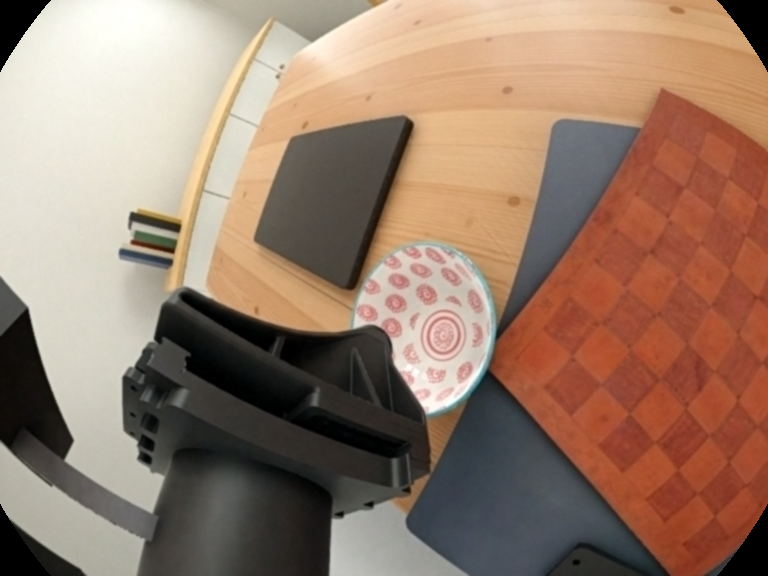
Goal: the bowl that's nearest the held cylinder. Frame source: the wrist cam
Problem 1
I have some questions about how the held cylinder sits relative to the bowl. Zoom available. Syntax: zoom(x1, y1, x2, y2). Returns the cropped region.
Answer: zoom(250, 170, 640, 560)
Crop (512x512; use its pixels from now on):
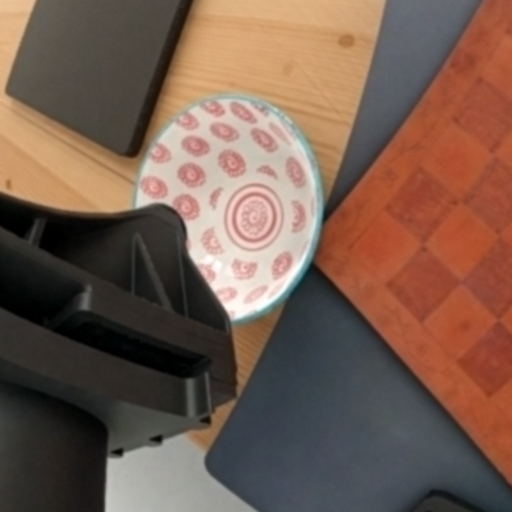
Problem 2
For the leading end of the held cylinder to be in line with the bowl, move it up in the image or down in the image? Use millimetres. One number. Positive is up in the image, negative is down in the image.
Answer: 12.7
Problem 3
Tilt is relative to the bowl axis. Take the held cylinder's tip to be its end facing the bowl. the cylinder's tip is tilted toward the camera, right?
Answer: no
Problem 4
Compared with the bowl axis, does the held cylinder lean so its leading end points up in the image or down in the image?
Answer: Up
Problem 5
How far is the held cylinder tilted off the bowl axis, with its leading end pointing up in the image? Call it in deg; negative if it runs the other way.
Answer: 15
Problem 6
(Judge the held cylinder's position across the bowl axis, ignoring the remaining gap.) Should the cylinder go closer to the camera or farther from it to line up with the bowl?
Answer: Closer
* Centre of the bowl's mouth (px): (211, 208)
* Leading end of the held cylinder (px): (161, 231)
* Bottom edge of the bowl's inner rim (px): (203, 318)
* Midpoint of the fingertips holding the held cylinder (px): (144, 232)
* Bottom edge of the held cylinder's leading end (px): (163, 259)
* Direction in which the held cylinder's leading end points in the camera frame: [0.48, -0.09, 0.87]
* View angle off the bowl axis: 37°
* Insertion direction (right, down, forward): [0.66, 0.16, 0.73]
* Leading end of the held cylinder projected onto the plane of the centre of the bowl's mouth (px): (193, 232)
